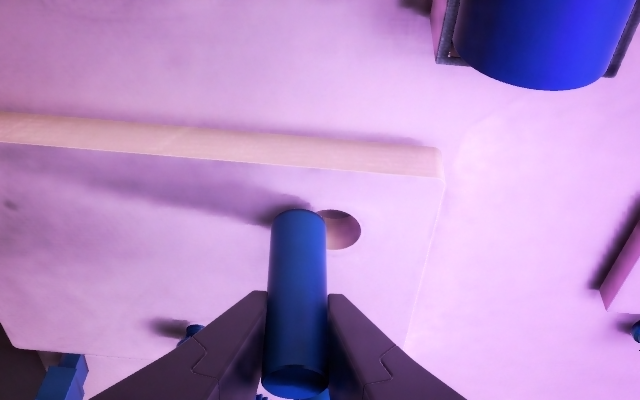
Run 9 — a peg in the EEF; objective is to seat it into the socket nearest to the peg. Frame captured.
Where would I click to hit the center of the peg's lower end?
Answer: x=298, y=226

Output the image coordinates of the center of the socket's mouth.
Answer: x=331, y=230

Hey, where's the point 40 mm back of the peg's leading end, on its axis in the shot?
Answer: x=295, y=348

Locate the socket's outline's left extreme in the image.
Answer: x=302, y=227

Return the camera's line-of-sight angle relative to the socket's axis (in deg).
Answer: 46°

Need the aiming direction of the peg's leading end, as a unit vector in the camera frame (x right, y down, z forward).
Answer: [-0.01, -0.71, 0.71]

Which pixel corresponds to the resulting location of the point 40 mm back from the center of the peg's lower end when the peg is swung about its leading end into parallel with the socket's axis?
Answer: x=282, y=344

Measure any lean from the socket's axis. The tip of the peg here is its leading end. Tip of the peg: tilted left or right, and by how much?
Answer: Left by 5°

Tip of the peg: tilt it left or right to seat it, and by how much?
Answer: Right by 5°

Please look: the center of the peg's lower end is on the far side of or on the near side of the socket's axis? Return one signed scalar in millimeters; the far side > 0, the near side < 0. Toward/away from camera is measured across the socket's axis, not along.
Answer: -4.0

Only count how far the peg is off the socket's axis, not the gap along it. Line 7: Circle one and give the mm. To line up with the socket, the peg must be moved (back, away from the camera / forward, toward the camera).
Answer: Back, away from the camera, 4.0 mm

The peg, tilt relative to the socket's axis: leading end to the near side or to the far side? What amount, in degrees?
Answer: Near side, 1°
